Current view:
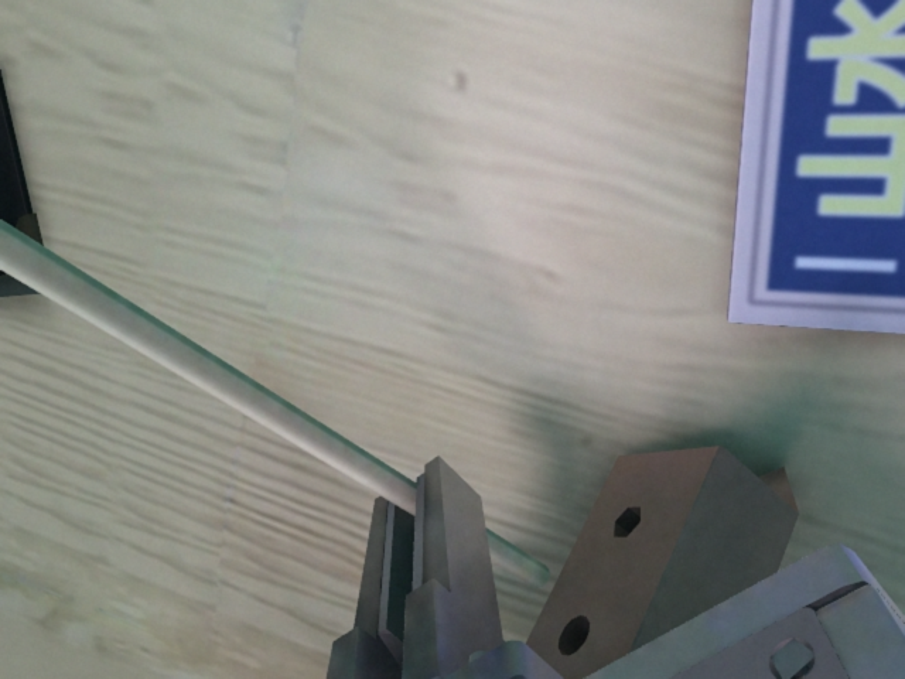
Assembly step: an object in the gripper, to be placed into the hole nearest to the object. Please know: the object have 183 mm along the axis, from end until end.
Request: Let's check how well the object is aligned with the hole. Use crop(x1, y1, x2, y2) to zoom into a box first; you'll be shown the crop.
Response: crop(440, 449, 670, 679)
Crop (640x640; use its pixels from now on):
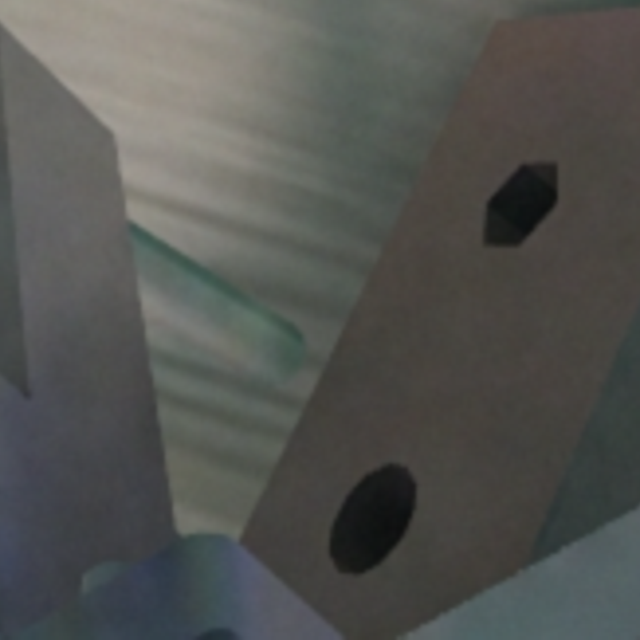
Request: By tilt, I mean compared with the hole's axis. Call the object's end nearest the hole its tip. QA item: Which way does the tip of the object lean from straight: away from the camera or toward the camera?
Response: The tip leans 23° away from the camera.
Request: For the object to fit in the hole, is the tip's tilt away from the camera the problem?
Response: Yes
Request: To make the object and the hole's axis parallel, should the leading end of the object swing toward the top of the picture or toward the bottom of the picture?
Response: down
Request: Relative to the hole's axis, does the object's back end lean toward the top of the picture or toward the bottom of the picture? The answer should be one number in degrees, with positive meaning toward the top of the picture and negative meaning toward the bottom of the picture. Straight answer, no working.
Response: -4
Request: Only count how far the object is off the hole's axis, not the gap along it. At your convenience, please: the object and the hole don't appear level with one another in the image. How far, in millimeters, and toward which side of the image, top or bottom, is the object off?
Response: Toward the top, 7 mm
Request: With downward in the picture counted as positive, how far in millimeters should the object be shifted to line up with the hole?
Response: +7 mm
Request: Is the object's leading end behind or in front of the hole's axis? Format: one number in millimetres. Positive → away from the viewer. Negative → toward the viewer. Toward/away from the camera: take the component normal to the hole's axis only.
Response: 9
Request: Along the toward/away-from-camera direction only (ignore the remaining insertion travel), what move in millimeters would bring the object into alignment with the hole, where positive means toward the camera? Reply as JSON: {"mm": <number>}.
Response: {"mm": 9}
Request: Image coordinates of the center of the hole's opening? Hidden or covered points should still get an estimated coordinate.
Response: [372, 518]
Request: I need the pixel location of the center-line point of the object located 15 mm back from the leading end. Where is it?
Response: [191, 301]
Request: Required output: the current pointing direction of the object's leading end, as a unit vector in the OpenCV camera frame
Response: [0.60, 0.50, 0.62]
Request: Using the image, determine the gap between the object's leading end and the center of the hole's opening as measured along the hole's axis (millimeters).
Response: 12
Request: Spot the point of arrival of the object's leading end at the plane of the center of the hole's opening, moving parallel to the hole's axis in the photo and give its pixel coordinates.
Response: [372, 425]
